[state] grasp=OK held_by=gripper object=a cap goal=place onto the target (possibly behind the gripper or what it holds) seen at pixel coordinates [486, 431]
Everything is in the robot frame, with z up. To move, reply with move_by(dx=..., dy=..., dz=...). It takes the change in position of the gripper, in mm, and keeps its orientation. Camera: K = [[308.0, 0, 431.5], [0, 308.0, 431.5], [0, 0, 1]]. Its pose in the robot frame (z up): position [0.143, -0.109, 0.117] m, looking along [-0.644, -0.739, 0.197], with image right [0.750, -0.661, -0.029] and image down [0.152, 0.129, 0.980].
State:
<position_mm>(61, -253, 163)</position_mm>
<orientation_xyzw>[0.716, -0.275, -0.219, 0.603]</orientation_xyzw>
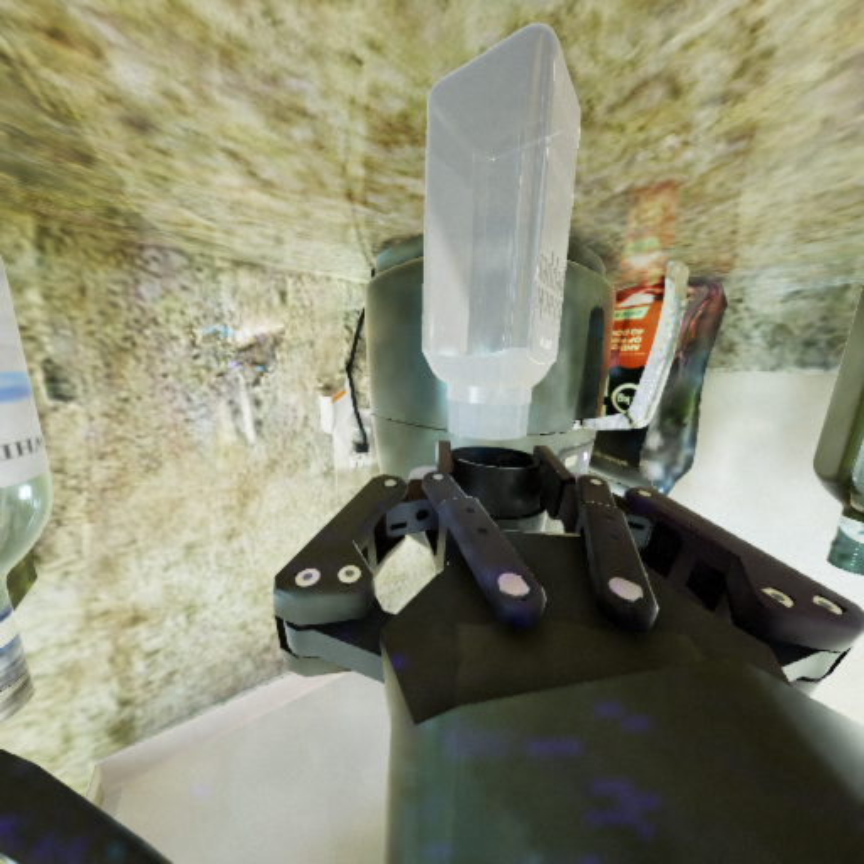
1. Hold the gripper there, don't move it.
move_by(dx=0, dy=0, dz=0)
